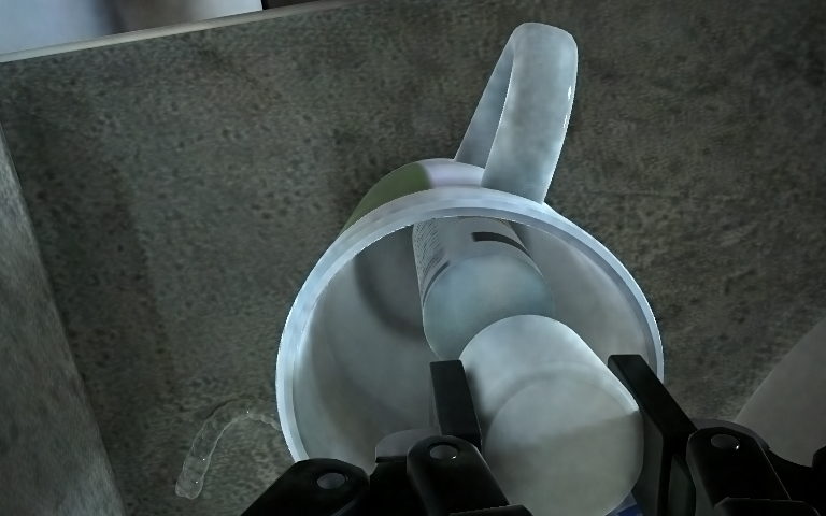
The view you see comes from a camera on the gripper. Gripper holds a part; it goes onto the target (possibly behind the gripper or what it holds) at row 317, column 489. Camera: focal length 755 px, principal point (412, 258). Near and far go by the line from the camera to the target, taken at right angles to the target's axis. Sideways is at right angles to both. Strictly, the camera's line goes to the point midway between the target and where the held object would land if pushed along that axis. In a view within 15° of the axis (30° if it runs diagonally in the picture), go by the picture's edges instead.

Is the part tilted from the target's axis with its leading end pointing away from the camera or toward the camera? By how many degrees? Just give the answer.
away, 8 degrees
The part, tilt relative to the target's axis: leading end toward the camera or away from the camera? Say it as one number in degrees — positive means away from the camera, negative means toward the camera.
8
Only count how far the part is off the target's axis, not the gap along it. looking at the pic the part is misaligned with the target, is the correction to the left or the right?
to the left
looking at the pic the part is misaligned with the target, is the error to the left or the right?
to the right
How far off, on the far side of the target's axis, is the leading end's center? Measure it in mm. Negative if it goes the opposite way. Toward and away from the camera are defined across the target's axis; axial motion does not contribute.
10.9
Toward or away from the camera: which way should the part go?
Toward the camera
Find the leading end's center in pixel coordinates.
(524, 384)
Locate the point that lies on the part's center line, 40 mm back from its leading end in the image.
(560, 451)
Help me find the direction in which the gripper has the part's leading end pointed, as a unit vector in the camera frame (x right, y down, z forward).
[-0.02, -0.15, 0.99]
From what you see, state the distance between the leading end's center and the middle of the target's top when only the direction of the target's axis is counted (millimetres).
19.4 mm
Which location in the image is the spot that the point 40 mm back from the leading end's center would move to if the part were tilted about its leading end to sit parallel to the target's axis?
(560, 480)
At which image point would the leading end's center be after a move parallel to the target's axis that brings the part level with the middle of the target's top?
(511, 350)
